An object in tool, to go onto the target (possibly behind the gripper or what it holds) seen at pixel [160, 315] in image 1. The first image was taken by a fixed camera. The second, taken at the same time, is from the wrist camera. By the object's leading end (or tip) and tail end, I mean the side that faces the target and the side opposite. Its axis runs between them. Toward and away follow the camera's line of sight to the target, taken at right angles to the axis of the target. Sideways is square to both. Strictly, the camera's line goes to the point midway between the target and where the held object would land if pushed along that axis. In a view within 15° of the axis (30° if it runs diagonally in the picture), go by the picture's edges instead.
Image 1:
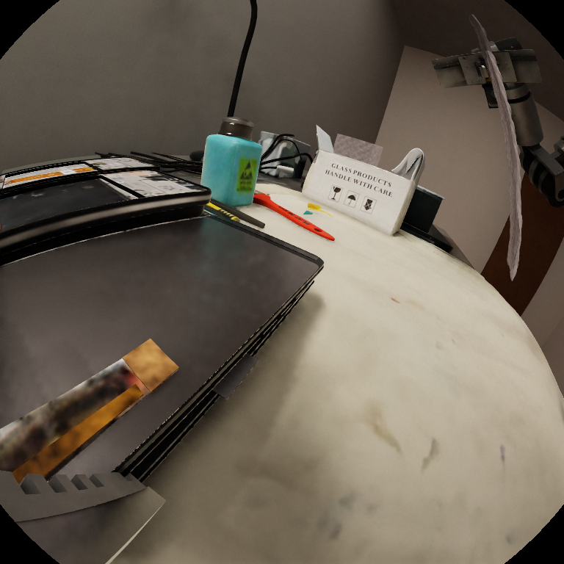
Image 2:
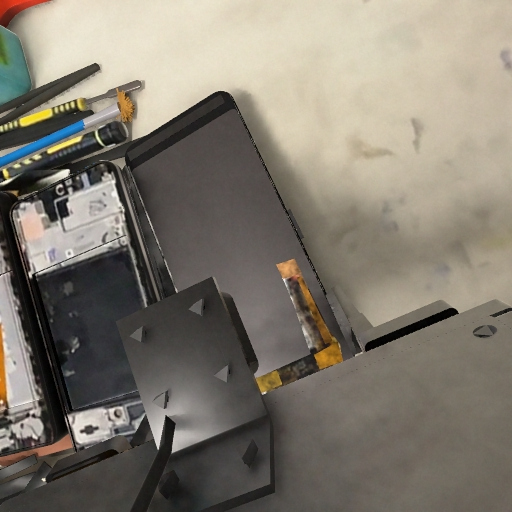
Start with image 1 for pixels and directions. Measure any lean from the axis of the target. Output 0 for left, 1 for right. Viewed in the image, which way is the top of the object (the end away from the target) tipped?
1

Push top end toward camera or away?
toward

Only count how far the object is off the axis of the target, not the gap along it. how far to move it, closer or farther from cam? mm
closer, 3.5 mm

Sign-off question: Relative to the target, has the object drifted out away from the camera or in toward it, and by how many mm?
Out away from the camera, 3.5 mm
